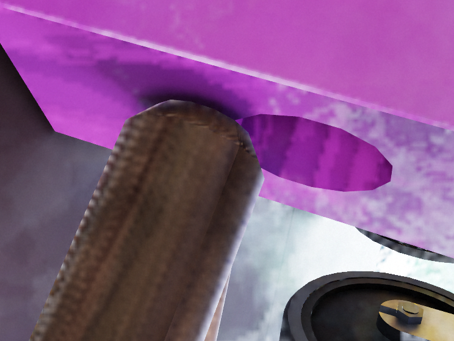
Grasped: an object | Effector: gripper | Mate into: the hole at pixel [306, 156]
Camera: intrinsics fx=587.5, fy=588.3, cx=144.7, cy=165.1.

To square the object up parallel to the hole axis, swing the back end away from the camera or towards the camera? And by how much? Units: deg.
0°
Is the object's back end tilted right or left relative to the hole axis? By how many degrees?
2° left
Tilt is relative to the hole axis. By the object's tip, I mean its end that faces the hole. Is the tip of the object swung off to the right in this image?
Yes.
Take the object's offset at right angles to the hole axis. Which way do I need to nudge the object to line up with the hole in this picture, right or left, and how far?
Right, 20.8 mm
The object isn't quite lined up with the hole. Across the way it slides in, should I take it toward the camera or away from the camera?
away
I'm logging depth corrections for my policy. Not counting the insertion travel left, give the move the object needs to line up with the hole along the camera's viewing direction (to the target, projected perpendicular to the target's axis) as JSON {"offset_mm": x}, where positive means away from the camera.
{"offset_mm": 4.7}
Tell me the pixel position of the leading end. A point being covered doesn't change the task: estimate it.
[202, 127]
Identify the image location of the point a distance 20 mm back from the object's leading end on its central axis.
[165, 219]
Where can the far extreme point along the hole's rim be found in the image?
[290, 181]
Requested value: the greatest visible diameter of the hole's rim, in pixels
171
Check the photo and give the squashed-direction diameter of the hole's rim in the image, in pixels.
64
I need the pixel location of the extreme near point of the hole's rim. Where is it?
[325, 123]
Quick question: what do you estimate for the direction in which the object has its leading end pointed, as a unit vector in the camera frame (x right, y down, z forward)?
[0.38, -0.88, 0.28]
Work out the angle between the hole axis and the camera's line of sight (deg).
67
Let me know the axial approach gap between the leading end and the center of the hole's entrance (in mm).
2.8
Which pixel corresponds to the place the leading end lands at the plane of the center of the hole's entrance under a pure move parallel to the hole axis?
[207, 114]
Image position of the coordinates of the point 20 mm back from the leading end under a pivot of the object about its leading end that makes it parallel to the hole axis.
[168, 220]
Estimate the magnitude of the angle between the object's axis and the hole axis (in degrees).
2
